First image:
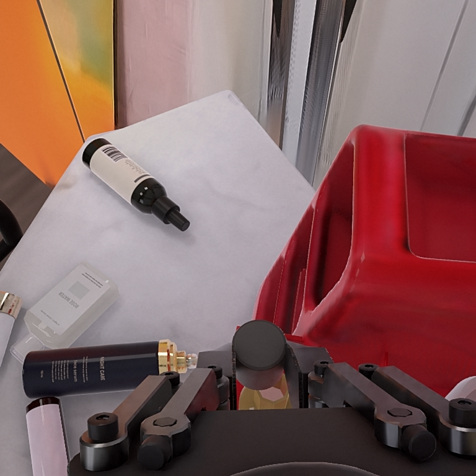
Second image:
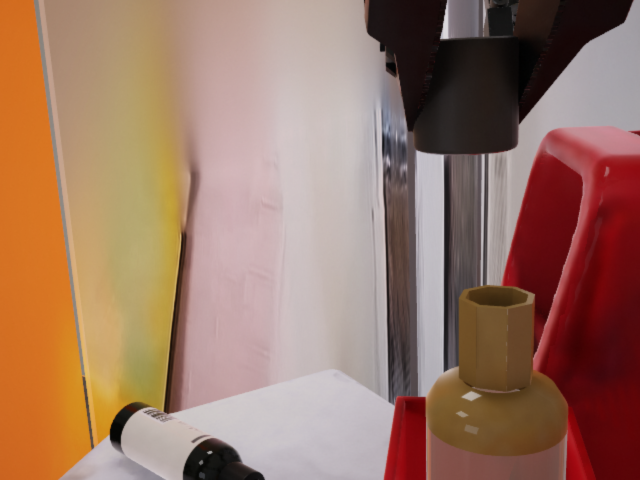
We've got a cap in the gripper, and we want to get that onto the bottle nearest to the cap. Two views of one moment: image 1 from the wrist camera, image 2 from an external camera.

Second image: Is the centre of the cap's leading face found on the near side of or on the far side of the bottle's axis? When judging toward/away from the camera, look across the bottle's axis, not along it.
Near side

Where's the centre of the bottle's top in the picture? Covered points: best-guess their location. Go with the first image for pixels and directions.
(272, 386)

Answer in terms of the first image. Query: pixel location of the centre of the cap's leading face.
(258, 366)

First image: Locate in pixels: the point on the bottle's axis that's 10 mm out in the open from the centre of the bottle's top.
(273, 379)

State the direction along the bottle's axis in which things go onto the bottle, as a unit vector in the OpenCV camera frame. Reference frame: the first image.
[0.00, 0.57, 0.82]

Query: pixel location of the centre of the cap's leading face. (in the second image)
(465, 149)

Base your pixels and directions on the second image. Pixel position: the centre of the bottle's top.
(496, 296)

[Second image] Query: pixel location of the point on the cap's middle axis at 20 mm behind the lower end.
(465, 53)

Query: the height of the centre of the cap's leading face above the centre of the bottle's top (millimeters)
34.7 mm

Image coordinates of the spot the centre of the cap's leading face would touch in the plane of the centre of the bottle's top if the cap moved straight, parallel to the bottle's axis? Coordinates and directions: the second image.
(465, 302)

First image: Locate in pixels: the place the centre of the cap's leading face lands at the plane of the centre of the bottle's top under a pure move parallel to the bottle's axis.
(256, 393)
